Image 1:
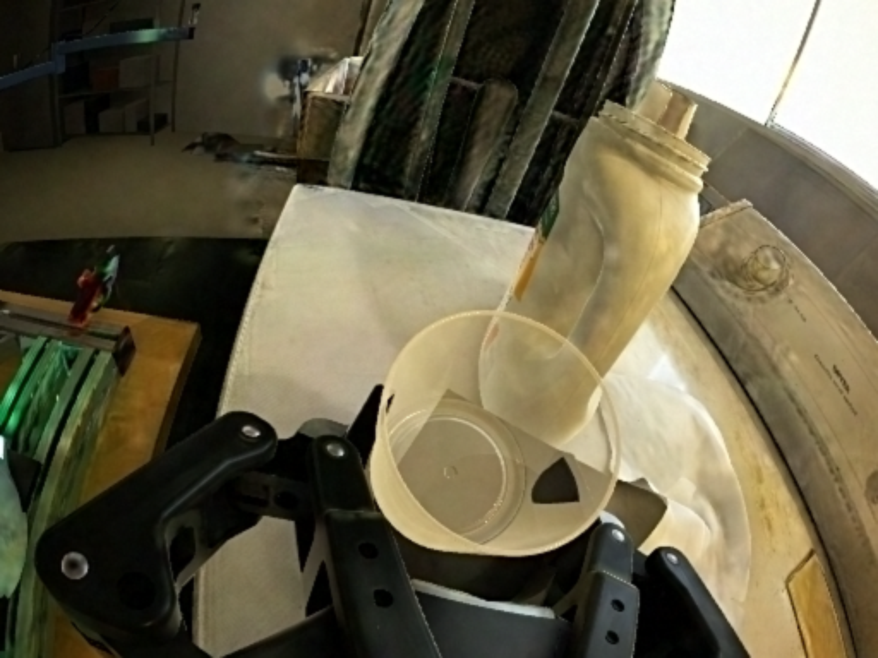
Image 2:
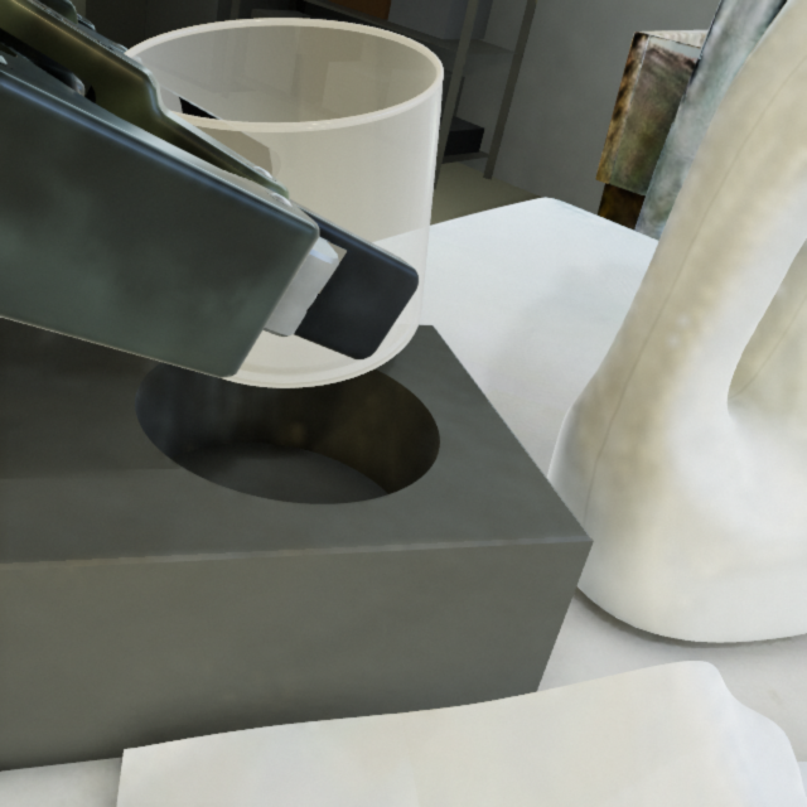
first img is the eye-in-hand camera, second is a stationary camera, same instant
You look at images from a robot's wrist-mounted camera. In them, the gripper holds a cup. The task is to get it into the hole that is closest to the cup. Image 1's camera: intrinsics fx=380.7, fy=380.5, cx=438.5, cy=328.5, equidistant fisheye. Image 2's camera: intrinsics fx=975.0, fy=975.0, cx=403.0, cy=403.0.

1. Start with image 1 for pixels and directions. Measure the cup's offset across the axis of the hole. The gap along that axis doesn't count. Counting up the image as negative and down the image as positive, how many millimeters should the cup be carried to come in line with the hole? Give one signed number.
+16.9 mm
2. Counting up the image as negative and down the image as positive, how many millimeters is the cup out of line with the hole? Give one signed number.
-16.9 mm
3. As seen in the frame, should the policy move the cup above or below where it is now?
Below
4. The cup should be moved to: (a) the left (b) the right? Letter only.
b
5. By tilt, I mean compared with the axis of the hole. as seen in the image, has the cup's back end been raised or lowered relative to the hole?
it's been lowered.
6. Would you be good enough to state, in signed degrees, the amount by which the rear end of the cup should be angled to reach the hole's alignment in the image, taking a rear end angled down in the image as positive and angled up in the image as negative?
-13°
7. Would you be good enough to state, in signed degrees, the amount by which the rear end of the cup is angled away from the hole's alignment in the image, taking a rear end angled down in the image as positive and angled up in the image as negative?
+13°
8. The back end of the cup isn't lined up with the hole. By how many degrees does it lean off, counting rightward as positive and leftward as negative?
-2°
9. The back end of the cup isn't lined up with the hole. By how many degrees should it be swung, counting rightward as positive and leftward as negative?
+2°
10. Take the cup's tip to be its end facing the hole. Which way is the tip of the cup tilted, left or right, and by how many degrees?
Right, 2 degrees
